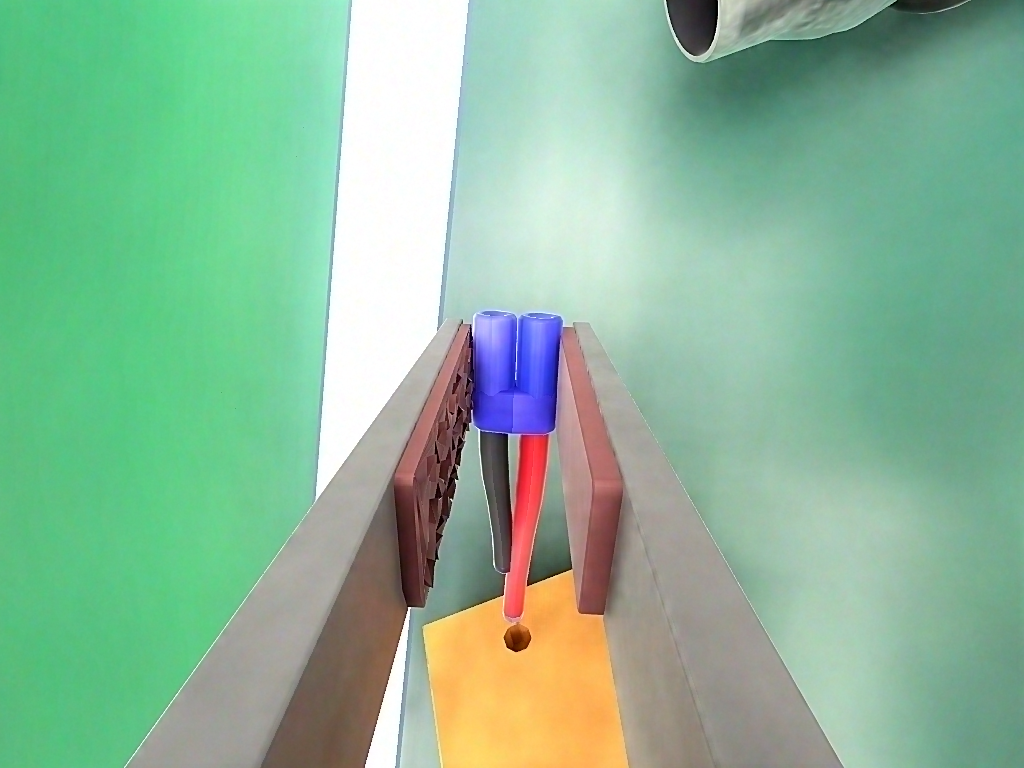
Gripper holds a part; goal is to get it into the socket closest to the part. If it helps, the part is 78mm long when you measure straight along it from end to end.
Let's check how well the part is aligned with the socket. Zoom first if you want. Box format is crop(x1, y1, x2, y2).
crop(410, 460, 610, 660)
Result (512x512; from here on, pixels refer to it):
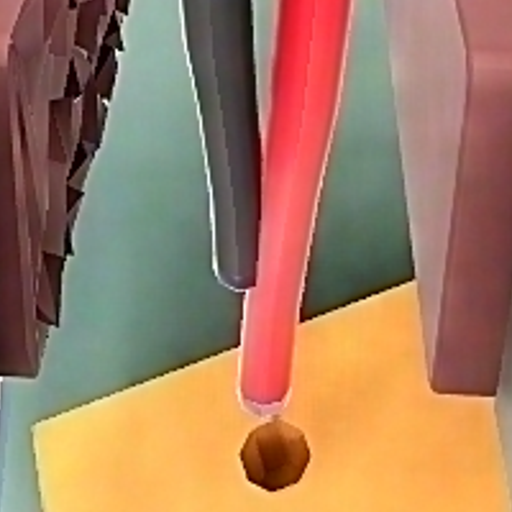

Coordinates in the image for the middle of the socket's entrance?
(275, 454)

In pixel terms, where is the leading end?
(263, 408)

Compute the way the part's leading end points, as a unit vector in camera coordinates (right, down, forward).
[-0.03, 0.95, 0.32]

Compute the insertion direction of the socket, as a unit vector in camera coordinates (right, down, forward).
[0.15, 0.80, 0.58]

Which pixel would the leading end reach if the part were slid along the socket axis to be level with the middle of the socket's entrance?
(277, 456)

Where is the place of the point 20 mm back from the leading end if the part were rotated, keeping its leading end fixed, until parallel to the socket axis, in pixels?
(229, 297)

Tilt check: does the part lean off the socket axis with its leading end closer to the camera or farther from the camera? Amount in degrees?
14 degrees closer

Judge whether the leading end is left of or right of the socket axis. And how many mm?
0.2 mm right

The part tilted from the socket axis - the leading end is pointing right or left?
left

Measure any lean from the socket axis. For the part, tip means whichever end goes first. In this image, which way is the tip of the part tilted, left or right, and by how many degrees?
Left, 15 degrees

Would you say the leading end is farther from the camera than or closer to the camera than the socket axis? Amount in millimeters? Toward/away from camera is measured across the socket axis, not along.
0.3 mm closer

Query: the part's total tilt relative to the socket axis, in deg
20
